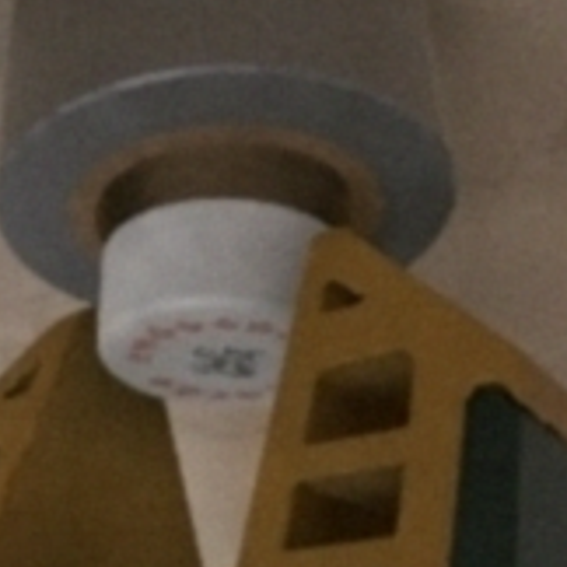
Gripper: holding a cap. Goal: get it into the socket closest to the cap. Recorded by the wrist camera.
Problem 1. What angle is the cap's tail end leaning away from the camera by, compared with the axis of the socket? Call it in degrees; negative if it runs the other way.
0.4
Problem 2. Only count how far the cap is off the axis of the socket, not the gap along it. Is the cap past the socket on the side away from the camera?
No
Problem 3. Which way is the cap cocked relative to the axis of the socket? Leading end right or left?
Right
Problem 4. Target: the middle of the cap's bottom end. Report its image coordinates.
(228, 265)
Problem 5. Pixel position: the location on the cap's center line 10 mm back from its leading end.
(225, 340)
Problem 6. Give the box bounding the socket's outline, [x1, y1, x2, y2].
[94, 142, 358, 283]
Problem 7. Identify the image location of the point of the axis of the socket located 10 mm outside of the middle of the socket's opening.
(229, 288)
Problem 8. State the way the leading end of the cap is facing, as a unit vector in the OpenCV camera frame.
[0.00, -0.85, 0.52]
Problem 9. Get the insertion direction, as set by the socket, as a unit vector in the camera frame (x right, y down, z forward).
[-0.07, -0.85, 0.52]
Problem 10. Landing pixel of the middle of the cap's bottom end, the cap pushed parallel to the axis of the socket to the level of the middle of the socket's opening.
(225, 204)
